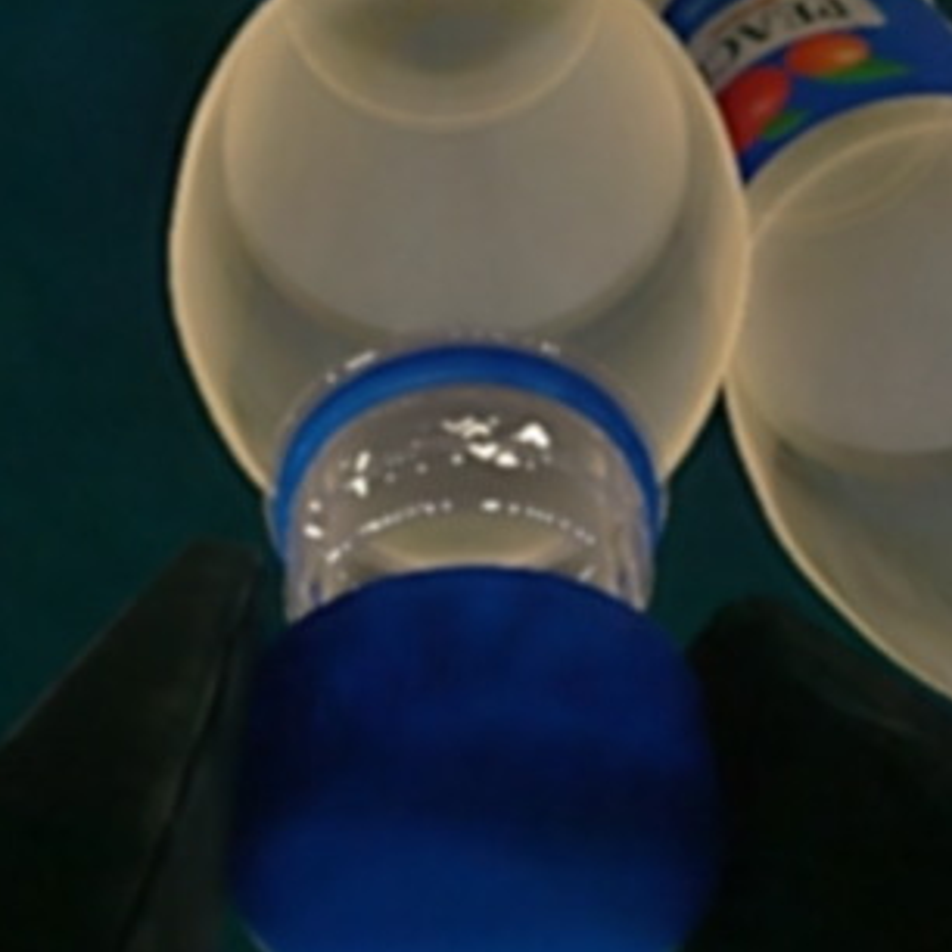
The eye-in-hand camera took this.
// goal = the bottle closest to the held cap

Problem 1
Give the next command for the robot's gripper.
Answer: Shift the held cap 2.1 mm away from the viewer. Then guide it straight on.

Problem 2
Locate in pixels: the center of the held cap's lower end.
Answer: (469, 741)

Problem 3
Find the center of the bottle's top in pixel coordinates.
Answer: (471, 635)

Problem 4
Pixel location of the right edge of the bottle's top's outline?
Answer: (644, 630)

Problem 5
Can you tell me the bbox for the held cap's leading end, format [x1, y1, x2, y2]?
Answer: [234, 561, 702, 882]

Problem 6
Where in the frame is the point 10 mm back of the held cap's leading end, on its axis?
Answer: (475, 864)

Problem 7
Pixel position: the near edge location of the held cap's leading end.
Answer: (463, 561)

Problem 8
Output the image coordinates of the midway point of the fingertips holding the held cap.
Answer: (506, 541)

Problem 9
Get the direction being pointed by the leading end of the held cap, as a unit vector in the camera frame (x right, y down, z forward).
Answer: [0.00, -0.70, 0.72]

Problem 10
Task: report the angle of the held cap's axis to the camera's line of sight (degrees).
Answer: 48

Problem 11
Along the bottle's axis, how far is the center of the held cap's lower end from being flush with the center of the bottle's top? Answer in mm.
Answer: 12.4 mm

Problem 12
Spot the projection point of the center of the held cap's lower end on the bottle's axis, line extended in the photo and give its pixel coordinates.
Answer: (475, 763)

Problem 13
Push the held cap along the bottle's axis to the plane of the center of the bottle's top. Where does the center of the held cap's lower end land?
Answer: (465, 613)

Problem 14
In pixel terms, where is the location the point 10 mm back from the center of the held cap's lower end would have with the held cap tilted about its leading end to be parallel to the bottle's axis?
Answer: (472, 862)

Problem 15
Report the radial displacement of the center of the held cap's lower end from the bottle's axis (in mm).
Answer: 2.1
